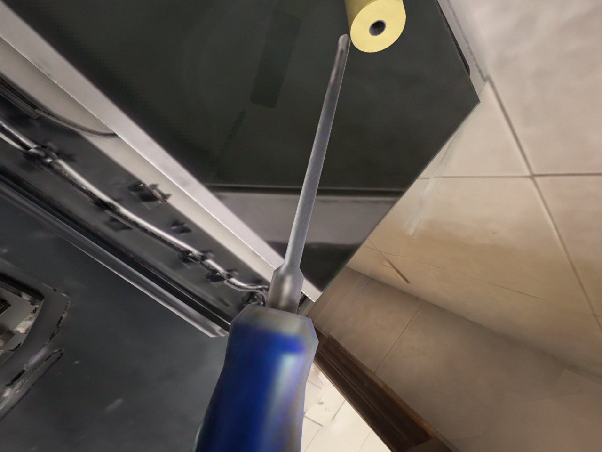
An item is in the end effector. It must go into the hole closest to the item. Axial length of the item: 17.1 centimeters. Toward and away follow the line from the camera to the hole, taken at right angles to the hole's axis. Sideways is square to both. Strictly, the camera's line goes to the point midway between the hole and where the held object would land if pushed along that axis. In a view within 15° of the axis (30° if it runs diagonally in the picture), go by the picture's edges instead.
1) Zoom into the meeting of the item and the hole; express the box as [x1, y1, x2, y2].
[270, 0, 420, 150]
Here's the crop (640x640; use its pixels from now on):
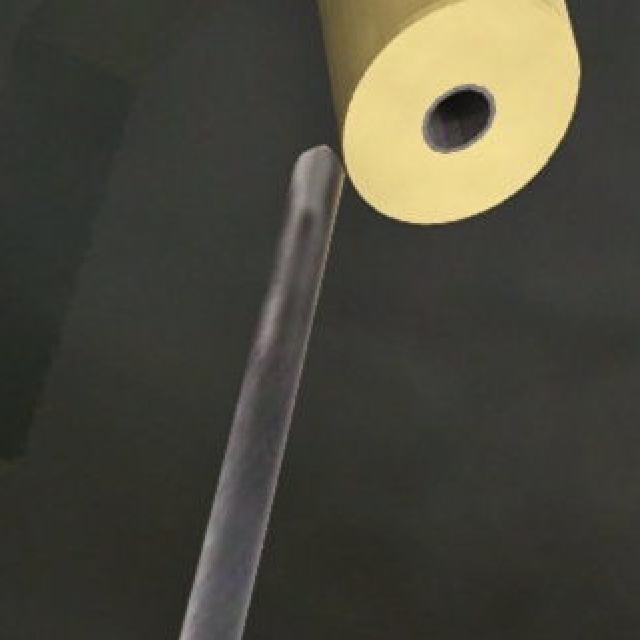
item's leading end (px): (324, 145)
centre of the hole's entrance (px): (458, 120)
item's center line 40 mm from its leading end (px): (228, 586)
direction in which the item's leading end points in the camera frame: [0.20, -0.92, 0.34]
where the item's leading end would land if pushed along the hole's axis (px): (317, 96)
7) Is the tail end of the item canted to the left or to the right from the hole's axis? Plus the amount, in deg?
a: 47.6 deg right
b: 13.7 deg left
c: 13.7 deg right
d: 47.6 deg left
b
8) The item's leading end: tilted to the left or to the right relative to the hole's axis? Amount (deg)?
right, 13.7 deg
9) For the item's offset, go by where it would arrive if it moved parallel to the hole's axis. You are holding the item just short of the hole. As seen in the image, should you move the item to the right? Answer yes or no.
Yes
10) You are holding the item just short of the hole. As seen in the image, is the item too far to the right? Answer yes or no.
No
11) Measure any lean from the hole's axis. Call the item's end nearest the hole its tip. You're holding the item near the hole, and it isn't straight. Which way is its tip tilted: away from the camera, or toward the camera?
away
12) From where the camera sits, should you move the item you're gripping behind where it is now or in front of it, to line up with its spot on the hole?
Behind
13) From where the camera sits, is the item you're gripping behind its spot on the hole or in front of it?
In front
